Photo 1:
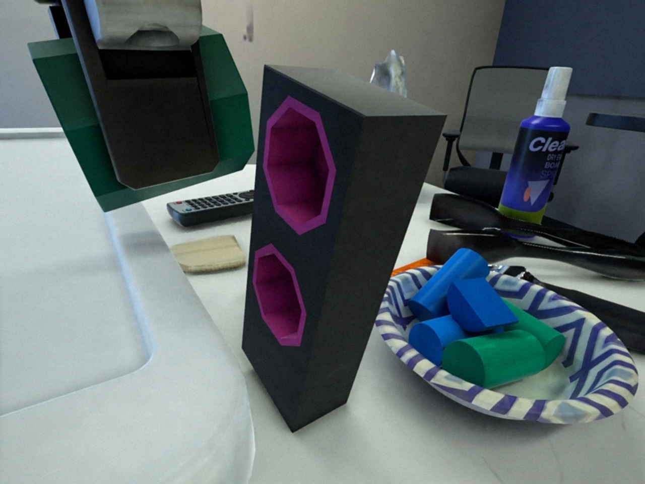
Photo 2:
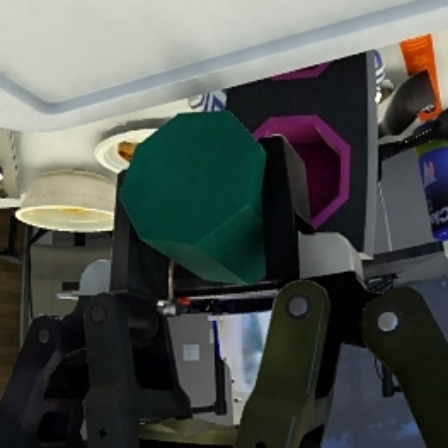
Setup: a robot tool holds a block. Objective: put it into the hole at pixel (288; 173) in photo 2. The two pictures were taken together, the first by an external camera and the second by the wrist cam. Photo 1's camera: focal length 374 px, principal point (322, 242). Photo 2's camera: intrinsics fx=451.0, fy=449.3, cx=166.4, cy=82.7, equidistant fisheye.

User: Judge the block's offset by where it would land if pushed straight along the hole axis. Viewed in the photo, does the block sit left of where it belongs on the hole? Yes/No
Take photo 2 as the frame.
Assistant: Yes

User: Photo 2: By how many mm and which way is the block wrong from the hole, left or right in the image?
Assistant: 9.5 mm left

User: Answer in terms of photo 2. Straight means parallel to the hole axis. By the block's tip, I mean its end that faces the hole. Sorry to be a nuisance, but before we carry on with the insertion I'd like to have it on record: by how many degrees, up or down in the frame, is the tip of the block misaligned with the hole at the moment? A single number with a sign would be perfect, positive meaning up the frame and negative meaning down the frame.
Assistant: -12°

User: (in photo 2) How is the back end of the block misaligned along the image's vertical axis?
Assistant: Tilted up

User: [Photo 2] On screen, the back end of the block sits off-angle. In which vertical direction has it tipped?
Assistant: Up

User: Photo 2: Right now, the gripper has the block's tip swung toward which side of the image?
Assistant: Left

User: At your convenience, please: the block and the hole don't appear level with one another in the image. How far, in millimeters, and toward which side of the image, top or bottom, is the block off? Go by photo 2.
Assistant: Toward the bottom, 24.7 mm
